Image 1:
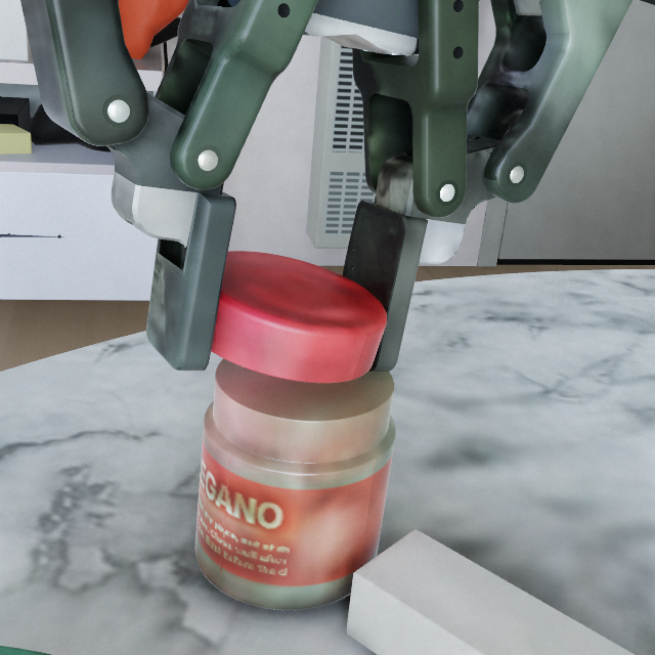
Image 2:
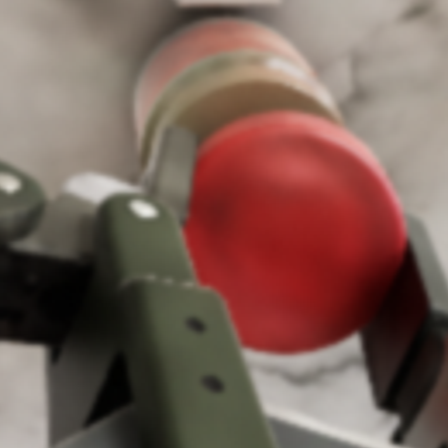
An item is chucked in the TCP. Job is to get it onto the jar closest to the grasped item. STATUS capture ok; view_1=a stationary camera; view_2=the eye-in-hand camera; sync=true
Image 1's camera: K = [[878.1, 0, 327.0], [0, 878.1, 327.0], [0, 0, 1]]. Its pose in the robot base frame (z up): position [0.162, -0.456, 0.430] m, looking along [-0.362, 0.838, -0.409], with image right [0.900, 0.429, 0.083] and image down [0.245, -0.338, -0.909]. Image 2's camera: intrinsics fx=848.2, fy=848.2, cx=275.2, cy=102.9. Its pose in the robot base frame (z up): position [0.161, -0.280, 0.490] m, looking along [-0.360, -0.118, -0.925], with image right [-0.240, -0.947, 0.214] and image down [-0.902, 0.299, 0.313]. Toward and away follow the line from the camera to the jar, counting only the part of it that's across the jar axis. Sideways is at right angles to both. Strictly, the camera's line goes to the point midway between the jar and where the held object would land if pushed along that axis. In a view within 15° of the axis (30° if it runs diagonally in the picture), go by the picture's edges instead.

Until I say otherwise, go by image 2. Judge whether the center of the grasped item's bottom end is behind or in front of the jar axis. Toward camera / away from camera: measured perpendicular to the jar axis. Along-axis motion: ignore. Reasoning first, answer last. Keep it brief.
Image 2: leading end at [283, 222], jar at [255, 178]
Image 1: leading end at [278, 336], jar at [305, 375]
Let g be the gap along the axis, d the offset away from image 2's camera, and s the offset to the right in image 2
s ≈ 1.1 mm
In image 2 it looks 10.0 mm out along the axis: 0.44 g + 0.9 d - 0.01 s = 10.0
In image 1 it looks 8.3 mm out along the axis: 0.89 g + 0.12 d - 0.44 s = 8.3
Solving: g = 9.0 mm, d = 6.7 mm
=> behind
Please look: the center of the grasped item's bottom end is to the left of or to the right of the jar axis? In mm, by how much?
right, 1.1 mm
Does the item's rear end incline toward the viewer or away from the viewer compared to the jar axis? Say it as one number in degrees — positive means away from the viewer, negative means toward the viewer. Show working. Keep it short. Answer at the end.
If it were straight, the item would be seen about 29° from end-on
It's seen about 20° from end-on
Its rear end leans 29 - 20 = 9° toward the viewer, so its leading end points away from the viewer
=> -9
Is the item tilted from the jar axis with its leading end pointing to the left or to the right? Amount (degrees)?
right, 5 degrees
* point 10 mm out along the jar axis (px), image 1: [308, 335]
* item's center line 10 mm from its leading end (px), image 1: [289, 296]
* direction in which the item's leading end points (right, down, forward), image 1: [-0.27, 0.89, 0.37]
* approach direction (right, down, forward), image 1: [-0.08, 0.91, 0.41]
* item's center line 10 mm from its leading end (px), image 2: [288, 241]
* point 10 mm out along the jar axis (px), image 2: [265, 199]
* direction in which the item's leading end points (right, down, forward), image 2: [-0.07, -0.20, 0.98]
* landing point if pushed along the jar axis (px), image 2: [273, 202]
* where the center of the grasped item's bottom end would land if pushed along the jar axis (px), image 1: [276, 371]
